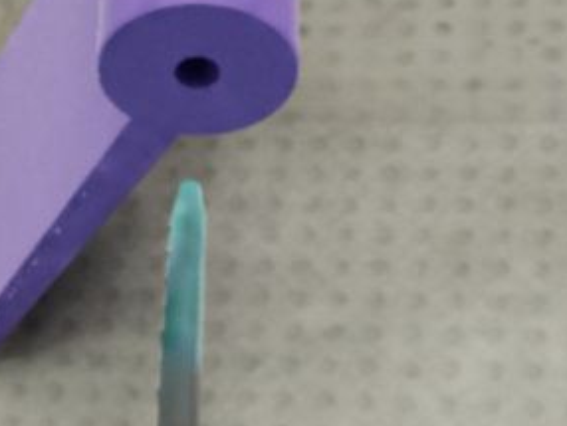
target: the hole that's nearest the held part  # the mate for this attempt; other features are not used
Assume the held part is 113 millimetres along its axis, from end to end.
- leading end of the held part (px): (189, 186)
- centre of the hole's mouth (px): (197, 72)
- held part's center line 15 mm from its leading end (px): (182, 319)
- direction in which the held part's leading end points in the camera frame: [0.06, -0.85, 0.52]
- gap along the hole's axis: 10.0 mm
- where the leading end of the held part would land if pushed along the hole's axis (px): (192, 104)
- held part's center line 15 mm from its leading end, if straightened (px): (186, 318)
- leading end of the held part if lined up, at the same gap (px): (195, 155)
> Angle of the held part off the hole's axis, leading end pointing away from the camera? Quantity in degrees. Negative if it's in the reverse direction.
-0.7
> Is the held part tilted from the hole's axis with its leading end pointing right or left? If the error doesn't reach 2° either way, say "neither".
neither
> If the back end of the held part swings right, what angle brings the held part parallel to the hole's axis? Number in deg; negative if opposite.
1.3
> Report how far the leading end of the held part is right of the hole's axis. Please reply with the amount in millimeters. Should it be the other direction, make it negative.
-0.4
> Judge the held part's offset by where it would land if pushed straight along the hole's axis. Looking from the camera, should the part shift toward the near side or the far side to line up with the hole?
Near side
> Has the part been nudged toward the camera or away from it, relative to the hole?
Away from it
